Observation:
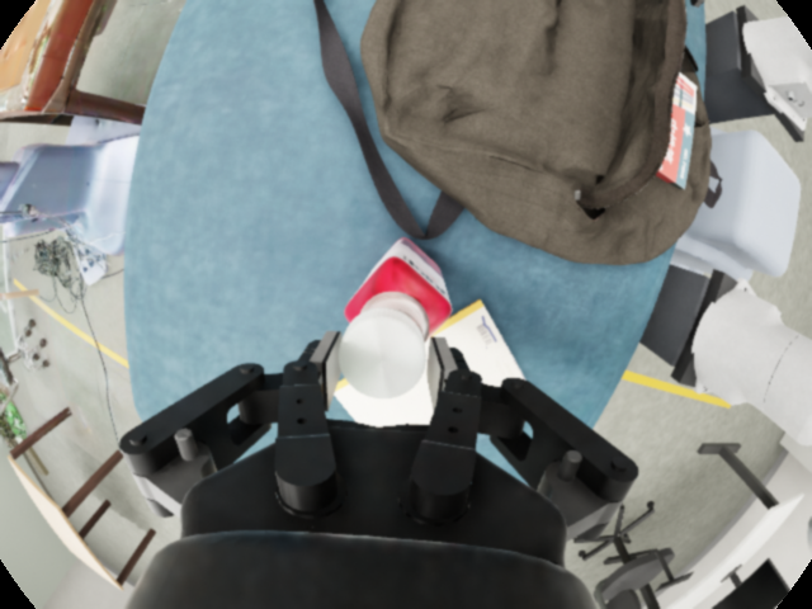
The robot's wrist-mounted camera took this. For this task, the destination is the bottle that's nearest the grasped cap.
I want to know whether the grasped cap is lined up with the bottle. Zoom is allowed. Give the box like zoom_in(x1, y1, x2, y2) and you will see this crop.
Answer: zoom_in(310, 280, 440, 410)
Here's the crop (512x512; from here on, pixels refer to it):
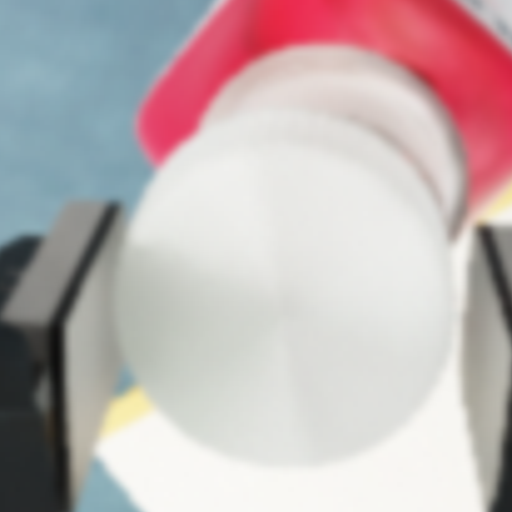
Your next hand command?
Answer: Swing the grasped cap's rear end 2 degrees left and 6 degrees to the far side, pivoting on its leading end. Move the grasped cap 3 mm right and 2 mm to the near side. Then push it straight on.
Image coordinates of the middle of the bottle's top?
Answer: (317, 237)
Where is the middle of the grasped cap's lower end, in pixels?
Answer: (290, 264)
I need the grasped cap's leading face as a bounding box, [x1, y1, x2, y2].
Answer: [132, 105, 448, 410]
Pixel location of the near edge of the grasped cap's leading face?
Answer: (323, 108)
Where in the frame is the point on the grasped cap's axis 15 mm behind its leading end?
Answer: (285, 306)
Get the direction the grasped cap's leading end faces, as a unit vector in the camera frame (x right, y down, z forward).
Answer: [-0.03, -0.20, 0.98]
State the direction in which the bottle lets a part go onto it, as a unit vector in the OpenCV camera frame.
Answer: [0.04, -0.29, 0.96]
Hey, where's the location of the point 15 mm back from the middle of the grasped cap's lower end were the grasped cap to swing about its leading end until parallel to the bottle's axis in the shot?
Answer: (278, 317)
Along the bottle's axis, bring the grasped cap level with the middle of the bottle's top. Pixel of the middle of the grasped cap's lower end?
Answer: (294, 249)
